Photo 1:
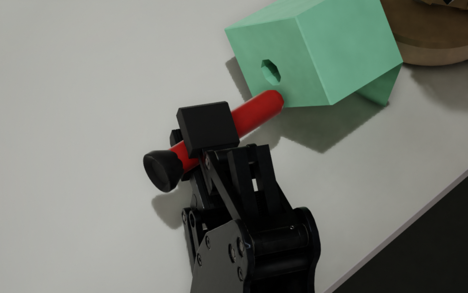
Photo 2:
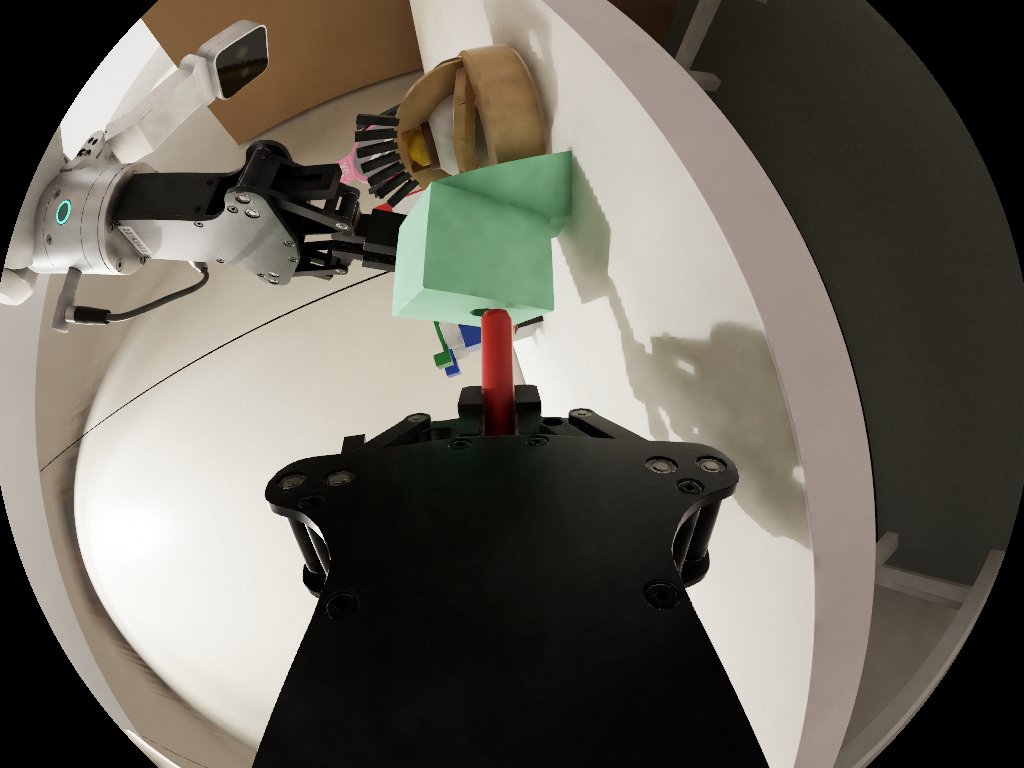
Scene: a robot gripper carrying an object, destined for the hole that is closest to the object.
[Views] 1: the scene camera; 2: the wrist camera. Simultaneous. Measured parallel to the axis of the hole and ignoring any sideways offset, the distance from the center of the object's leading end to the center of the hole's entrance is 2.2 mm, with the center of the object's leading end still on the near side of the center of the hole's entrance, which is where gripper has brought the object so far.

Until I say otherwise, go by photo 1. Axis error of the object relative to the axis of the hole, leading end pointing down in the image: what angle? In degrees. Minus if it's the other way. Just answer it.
-1
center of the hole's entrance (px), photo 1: [270, 72]
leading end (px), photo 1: [277, 98]
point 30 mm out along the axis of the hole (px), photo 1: [211, 106]
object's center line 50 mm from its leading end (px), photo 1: [177, 160]
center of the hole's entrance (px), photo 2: [484, 312]
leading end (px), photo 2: [496, 311]
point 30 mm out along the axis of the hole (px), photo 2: [484, 395]
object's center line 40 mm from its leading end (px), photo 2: [499, 430]
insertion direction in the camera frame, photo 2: [-0.01, -1.00, 0.08]
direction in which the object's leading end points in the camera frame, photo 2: [-0.03, -1.00, 0.10]
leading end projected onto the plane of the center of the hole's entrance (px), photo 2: [496, 305]
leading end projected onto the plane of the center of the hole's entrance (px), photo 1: [282, 95]

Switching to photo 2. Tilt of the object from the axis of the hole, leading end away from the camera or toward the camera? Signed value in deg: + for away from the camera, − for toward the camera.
+1
